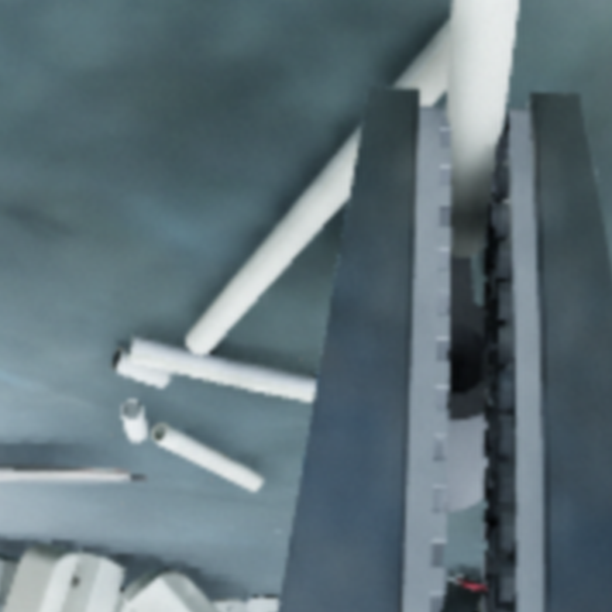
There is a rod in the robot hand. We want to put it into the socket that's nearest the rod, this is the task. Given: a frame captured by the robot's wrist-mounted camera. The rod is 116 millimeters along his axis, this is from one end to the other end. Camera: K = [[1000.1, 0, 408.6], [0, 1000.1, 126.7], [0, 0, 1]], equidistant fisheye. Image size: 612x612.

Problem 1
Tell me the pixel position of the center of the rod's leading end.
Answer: x=462, y=237
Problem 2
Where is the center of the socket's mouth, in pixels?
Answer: x=453, y=358
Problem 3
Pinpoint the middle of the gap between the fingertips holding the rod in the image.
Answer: x=468, y=184
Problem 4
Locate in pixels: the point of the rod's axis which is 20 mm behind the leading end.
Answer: x=474, y=121
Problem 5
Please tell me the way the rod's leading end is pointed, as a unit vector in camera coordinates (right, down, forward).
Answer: [-0.01, 0.62, 0.78]
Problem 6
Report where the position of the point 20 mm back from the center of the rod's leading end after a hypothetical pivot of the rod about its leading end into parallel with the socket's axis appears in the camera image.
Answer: x=469, y=123
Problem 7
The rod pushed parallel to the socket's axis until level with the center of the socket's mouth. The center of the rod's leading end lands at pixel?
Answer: x=456, y=333
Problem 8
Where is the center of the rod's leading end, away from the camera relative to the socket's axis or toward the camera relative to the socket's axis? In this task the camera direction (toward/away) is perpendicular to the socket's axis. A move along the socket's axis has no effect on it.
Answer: away
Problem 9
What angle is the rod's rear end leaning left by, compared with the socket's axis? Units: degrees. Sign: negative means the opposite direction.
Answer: -1.3
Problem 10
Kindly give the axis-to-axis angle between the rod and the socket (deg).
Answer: 1.4
